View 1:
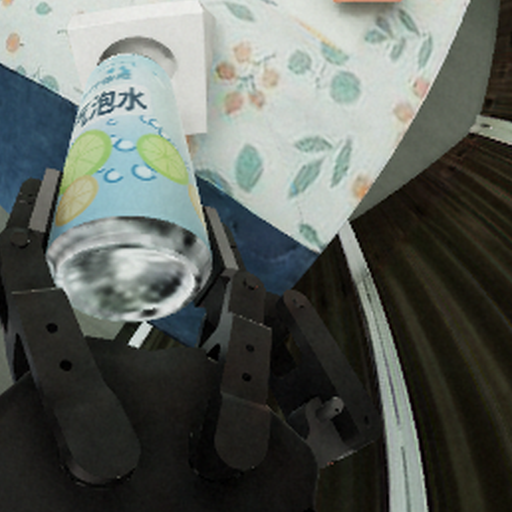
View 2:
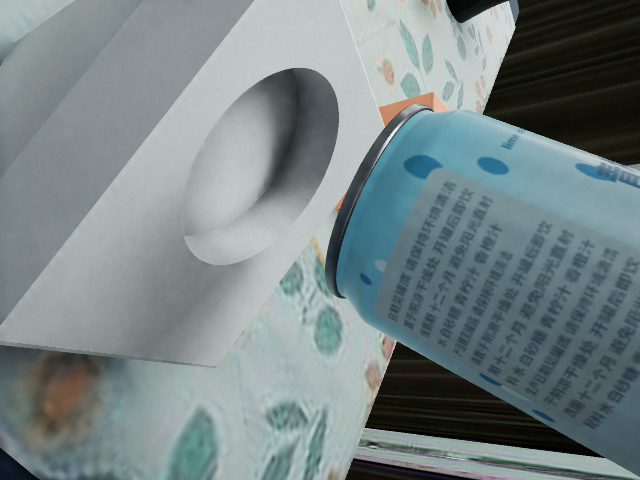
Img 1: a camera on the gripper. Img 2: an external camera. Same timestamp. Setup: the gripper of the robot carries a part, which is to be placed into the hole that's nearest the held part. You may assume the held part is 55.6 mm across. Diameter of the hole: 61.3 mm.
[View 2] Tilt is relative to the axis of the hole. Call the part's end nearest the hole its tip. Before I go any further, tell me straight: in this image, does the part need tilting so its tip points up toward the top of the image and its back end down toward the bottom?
Yes
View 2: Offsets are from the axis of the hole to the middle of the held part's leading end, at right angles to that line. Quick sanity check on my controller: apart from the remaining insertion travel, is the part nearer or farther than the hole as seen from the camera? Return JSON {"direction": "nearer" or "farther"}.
{"direction": "nearer"}
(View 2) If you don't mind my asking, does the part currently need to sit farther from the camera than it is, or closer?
farther
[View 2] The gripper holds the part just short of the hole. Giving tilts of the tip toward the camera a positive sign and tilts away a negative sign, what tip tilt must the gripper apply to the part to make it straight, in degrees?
-3°
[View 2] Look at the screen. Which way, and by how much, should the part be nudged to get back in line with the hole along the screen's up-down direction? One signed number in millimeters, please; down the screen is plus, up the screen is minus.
+9.4 mm
